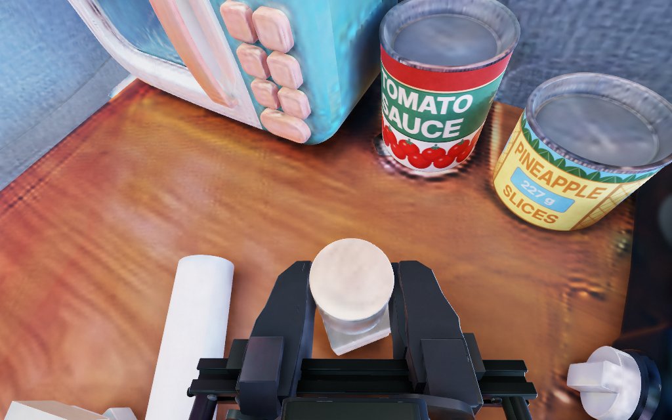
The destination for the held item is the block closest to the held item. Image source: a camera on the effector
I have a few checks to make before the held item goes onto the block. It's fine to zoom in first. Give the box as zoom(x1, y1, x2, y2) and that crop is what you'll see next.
zoom(270, 210, 420, 360)
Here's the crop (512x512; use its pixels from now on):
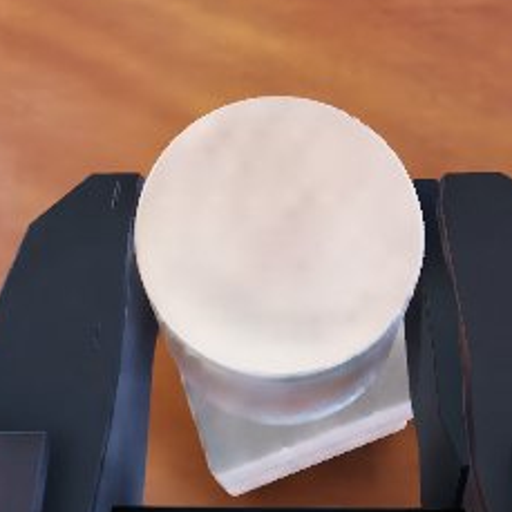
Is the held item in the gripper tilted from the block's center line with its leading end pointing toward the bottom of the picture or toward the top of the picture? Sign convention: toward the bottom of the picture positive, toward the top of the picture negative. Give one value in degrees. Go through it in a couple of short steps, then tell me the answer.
Leading end at (278, 300)
20 mm back along its center line: (278, 253)
If it were straight, that would be at (266, 253)
The difference has a component of 0.6 px toward the bottom of the picture
At about 8.85 px/mm, that's 0.6 / 8.85 = 0.1 mm
Its top leans asin(0.1 / 20) = 0° that way
Answer: 0
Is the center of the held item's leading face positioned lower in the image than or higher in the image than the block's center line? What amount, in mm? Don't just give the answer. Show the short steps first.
Leading end at (278, 300), block at (286, 325)
Gap along the axis ≈ 11.2 mm
Pushed straight on, it lands at (284, 322)
Its miss has a component of 2.2 px toward the top of the picture
Scale that way ≈ 7.5 px/mm
Offset = 2.2 / 7.5 = 0.3 mm
Answer: higher, 0.3 mm
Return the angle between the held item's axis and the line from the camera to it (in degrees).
15°
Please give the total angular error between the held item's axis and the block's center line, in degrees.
4°
